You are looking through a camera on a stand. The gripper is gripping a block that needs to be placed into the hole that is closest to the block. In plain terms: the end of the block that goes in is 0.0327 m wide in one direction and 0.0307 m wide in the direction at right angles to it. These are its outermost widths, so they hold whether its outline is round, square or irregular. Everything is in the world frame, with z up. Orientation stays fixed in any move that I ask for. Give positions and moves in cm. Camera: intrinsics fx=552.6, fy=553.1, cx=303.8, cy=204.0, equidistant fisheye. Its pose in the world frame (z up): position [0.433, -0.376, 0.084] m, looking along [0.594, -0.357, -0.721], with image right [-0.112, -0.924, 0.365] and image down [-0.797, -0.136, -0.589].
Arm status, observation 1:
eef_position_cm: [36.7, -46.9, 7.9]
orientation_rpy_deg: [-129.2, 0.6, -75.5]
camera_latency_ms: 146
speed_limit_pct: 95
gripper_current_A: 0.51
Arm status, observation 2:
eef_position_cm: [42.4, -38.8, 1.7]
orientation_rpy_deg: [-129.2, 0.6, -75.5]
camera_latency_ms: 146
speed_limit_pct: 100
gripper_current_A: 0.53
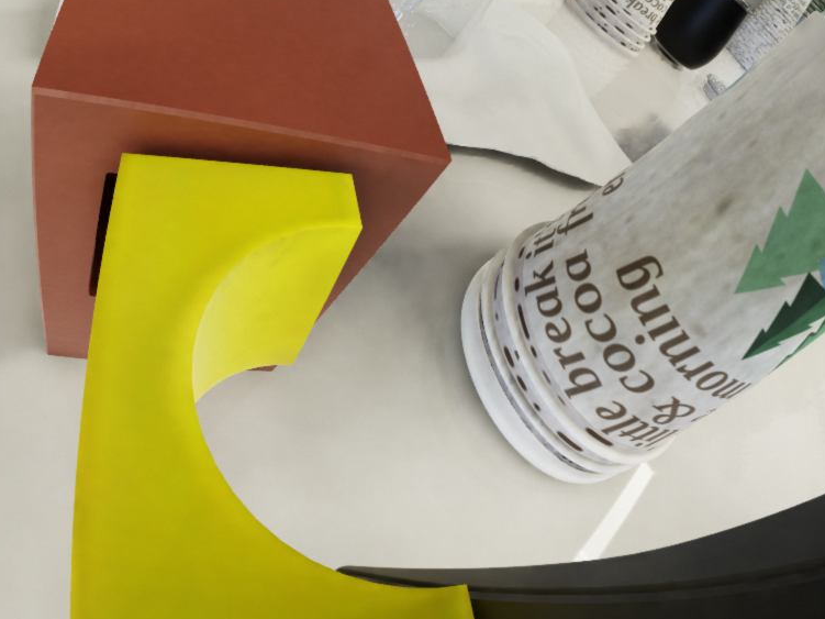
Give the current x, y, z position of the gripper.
[42.4, -38.8, 1.7]
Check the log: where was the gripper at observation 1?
[36.7, -46.9, 7.9]
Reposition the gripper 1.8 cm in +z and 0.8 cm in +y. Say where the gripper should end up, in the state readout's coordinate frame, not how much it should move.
[42.4, -38.0, 3.5]
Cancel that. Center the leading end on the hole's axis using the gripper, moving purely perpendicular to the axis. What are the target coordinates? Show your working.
Now at [42.4, -38.8, 1.7]
Move by [0.0, 0.0, -1.0]
x: 42.4 + 0.0 = 42.4
y: -38.8 + 0.0 = -38.8
z: 1.7 - 1.0 = 0.7
Answer: [42.4, -38.8, 0.7]
